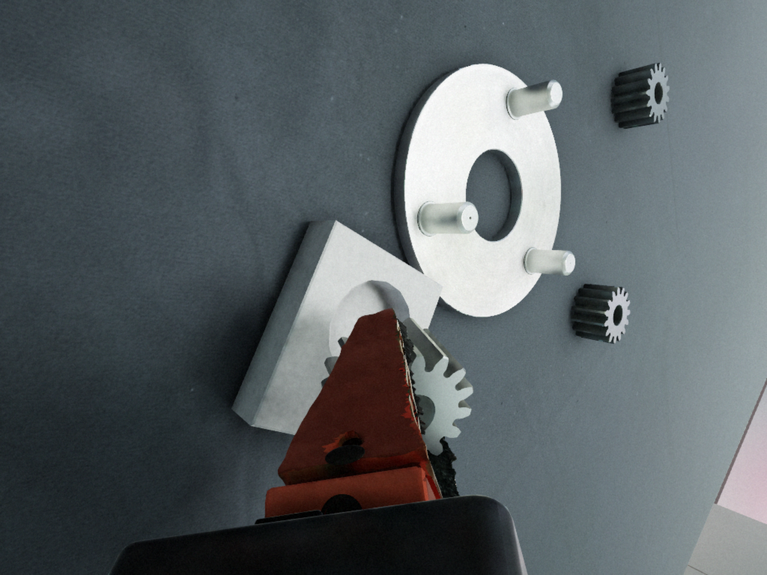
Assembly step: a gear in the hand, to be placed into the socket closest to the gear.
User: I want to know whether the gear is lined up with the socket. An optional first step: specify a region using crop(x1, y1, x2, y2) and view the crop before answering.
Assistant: crop(130, 220, 460, 550)
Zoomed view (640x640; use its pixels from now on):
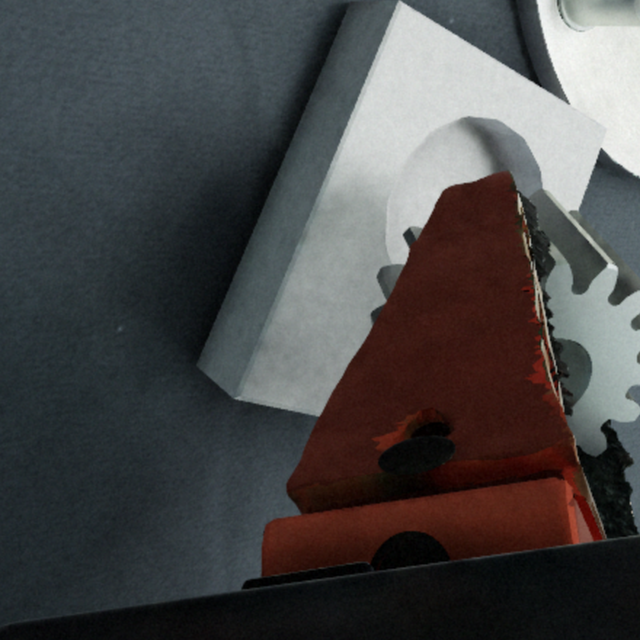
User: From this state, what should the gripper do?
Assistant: Tilt the gear's tail end 22° up in the image and 10° farther from the camera, pivoting on its leading end. Move the gear 12.7 mm up in the image and 15.3 mm farther from the camera. Then push it straight in.
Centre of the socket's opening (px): [470, 215]
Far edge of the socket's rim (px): [538, 240]
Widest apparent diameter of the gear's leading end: 241 px
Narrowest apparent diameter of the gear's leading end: 185 px
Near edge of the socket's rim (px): [392, 185]
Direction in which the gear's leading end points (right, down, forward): [-0.35, -0.39, 0.85]
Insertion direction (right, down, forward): [-0.63, -0.10, 0.77]
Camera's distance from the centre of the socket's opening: 18.7 cm
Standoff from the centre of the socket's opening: 30.1 mm
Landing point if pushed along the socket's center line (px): [396, 253]
